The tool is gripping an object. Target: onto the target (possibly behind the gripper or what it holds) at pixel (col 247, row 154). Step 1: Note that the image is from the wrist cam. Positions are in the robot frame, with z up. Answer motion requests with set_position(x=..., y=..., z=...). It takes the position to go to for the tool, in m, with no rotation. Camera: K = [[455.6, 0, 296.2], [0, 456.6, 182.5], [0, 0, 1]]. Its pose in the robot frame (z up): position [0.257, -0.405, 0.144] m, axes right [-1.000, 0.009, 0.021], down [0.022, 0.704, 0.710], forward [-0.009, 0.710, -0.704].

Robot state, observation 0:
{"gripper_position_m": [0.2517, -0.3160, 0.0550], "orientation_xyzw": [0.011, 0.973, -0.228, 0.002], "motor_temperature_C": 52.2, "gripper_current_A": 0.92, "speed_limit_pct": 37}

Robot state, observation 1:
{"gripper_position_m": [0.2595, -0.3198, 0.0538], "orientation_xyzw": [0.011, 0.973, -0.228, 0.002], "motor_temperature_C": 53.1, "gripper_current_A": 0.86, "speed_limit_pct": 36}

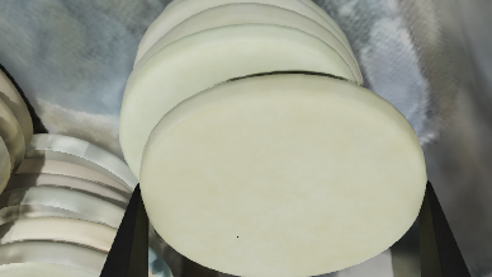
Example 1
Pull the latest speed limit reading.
36%
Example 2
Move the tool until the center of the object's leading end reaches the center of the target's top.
set_position(x=0.2704, y=-0.3206, z=0.0425)
